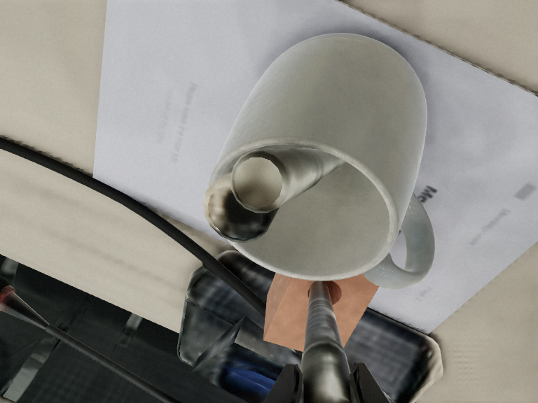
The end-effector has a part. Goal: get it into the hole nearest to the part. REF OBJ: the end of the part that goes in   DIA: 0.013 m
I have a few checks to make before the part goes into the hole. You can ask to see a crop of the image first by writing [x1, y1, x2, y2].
[230, 190, 400, 360]
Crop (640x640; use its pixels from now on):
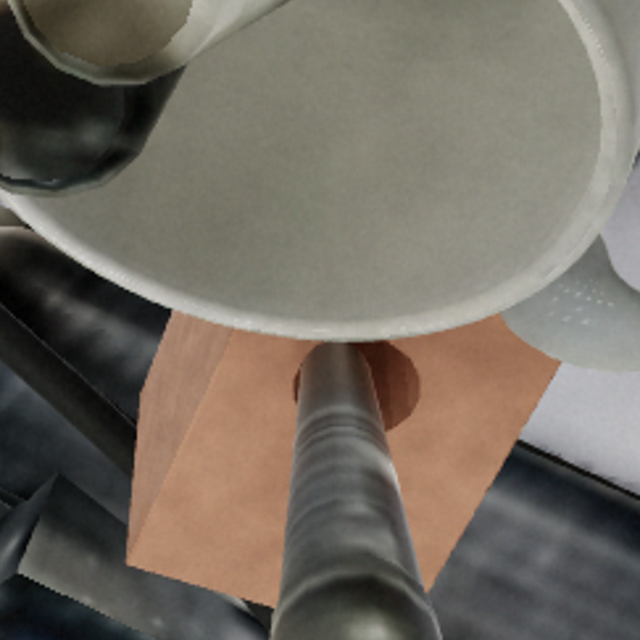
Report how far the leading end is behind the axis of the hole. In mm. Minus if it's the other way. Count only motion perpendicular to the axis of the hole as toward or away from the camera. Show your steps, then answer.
Leading end at [334, 367], hole at [356, 388]
Gap along the axis ≈ 3.9 mm
Pushed straight in, it lands at [333, 350]
Its miss has a component of 38.3 px toward the viewer
Scale that way ≈ 5.34 px/mm
Offset = 38.3 / 5.34 = 7.2 mm
Answer: -7.2
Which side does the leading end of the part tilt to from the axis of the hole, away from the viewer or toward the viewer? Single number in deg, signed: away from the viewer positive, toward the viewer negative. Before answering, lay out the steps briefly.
If it were straight, the part would be seen about 39° from end-on
It's seen about 22° from end-on
Its tail end leans 39 - 22 = 17° toward the viewer, so its leading end points away from the viewer
Answer: 17
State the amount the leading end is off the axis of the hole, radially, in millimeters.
7.8
